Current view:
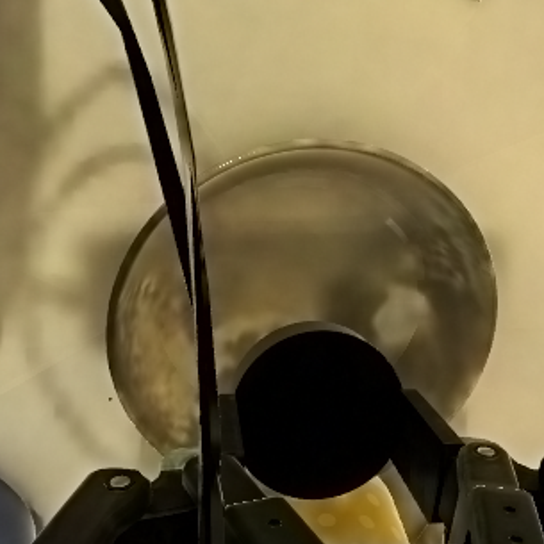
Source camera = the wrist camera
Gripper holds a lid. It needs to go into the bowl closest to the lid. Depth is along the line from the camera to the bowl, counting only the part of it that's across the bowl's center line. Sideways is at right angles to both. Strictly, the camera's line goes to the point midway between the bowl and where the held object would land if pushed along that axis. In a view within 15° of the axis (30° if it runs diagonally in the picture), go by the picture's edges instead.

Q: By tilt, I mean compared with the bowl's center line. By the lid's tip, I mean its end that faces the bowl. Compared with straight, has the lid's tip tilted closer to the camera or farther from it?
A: Farther from the camera.

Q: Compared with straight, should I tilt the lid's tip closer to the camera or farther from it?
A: Closer to the camera.
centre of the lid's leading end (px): [311, 402]
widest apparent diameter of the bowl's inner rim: 384 px
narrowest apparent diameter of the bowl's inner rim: 336 px
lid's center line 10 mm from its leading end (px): [317, 413]
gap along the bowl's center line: 33.9 mm
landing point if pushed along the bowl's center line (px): [290, 346]
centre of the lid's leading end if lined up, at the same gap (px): [338, 401]
